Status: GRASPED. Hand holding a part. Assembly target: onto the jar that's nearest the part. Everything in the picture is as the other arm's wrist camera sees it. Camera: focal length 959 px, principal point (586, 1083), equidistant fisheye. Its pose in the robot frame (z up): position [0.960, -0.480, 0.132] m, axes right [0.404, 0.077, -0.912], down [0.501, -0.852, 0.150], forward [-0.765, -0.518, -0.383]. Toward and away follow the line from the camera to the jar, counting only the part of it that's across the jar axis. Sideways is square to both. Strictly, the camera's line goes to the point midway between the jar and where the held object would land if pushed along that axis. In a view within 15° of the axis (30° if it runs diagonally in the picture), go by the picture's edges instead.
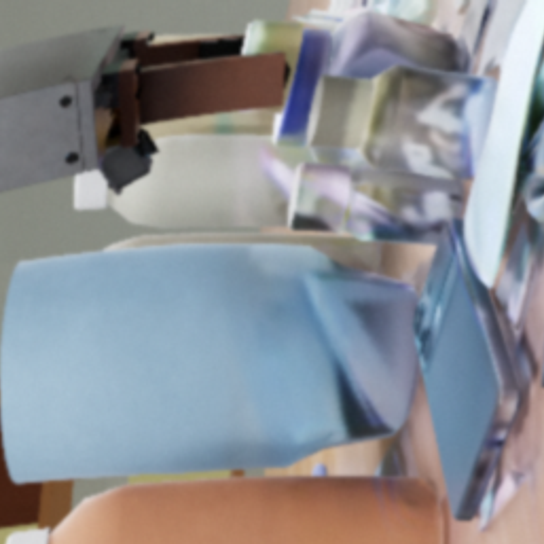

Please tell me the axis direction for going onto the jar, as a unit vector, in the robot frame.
[0.00, 0.00, -1.00]
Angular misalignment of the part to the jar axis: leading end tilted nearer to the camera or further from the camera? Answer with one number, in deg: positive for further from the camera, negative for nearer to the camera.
0.5
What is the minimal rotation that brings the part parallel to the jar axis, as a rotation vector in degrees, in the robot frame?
[1, -1, 0]
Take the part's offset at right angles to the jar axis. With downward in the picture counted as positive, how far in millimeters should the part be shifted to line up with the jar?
+21 mm
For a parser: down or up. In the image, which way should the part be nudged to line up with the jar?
down
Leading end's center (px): (291, 68)
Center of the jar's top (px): (314, 110)
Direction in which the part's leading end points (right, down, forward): [0.90, -0.14, 0.41]
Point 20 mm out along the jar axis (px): (270, 108)
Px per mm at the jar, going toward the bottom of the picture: 2.0
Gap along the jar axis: 13 mm
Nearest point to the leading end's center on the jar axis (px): (284, 108)
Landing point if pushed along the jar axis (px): (321, 69)
